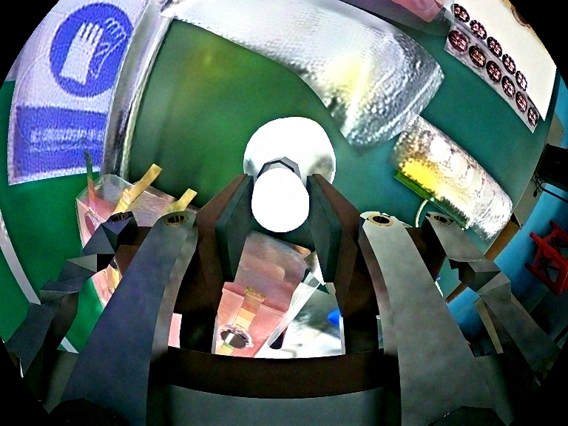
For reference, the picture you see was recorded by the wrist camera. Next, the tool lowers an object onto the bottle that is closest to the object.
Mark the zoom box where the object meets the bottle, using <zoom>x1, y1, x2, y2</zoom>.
<zoom>220, 140, 340, 260</zoom>
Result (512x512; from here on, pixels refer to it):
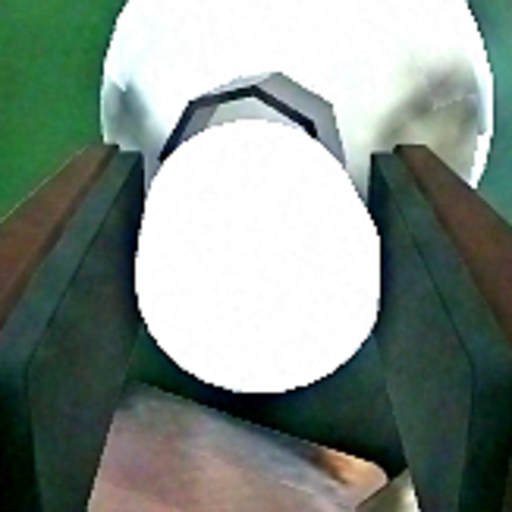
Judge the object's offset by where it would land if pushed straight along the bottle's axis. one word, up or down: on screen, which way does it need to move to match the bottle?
up
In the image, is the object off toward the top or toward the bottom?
Bottom
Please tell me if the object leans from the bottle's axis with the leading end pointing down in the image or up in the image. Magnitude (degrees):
0°
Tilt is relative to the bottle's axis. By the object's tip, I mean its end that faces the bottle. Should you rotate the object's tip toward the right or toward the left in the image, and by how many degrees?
Toward the right, 14°
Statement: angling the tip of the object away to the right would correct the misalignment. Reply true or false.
true
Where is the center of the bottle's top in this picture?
[241, 173]
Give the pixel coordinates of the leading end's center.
[252, 228]
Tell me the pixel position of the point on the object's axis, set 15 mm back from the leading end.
[252, 268]
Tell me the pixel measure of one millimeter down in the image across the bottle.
7.4
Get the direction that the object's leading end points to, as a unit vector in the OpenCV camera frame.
[-0.02, -0.39, 0.92]
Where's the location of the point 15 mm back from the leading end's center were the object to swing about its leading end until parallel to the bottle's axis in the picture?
[220, 266]
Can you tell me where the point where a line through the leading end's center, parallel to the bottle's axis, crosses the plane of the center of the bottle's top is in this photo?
[260, 218]
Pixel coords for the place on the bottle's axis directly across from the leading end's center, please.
[232, 181]
